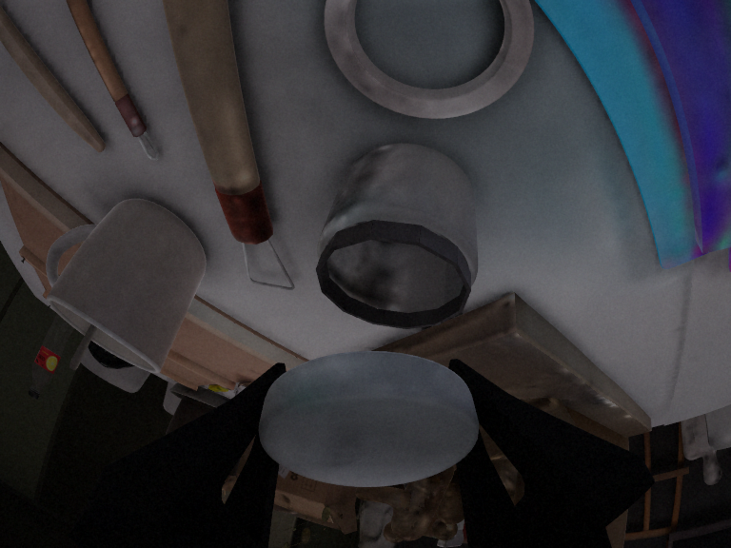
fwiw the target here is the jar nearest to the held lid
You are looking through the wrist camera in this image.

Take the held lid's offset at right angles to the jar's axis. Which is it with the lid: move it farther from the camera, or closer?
Move it closer to the camera, 2 mm.
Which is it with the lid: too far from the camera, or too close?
Too far from the camera, 2 mm.
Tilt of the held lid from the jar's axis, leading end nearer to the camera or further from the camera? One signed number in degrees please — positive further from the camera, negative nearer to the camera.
22
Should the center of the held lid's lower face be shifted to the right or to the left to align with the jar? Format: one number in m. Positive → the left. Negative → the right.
0.001
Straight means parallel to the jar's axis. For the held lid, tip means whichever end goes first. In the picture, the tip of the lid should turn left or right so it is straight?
right
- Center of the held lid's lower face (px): [368, 421]
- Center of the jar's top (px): [391, 291]
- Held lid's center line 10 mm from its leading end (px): [369, 451]
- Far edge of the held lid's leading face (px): [365, 462]
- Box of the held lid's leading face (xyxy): [264, 351, 472, 462]
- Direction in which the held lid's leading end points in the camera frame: [-0.01, -0.54, 0.84]
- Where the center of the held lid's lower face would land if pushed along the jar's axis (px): [392, 295]
